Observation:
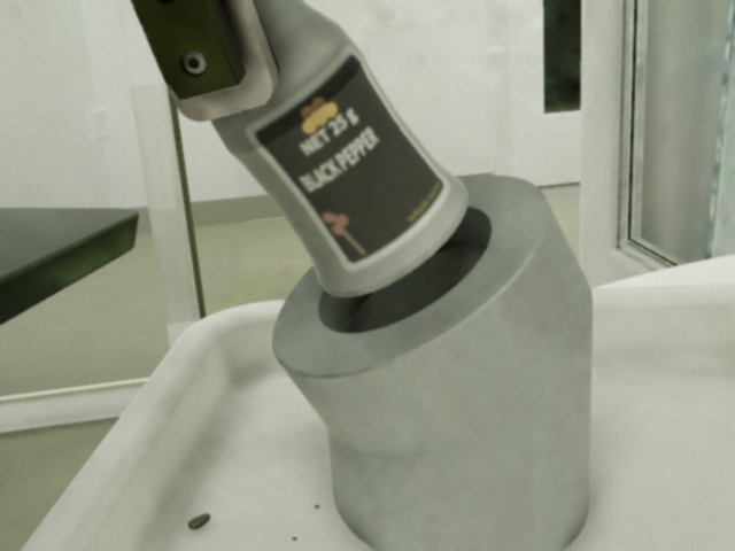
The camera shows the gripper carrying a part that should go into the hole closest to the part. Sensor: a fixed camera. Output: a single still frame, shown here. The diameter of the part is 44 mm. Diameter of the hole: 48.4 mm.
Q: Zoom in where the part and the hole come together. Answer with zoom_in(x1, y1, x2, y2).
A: zoom_in(200, 0, 650, 450)
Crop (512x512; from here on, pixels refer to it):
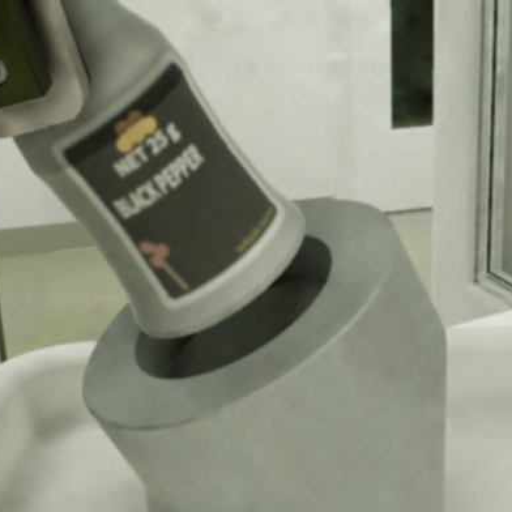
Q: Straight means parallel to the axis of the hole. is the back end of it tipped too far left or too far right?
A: left
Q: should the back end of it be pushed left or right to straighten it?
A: right
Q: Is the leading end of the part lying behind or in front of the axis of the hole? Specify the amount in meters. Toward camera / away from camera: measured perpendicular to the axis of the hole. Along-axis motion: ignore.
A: 0.0086 m behind
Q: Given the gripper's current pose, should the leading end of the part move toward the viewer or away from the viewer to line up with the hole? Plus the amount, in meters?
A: 0.0086 m toward
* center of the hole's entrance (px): [230, 302]
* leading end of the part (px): [221, 271]
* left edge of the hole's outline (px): [135, 361]
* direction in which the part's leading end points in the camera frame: [0.55, 0.72, 0.42]
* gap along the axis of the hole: 0.0036 m
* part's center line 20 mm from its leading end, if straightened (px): [176, 199]
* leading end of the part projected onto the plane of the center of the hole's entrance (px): [229, 283]
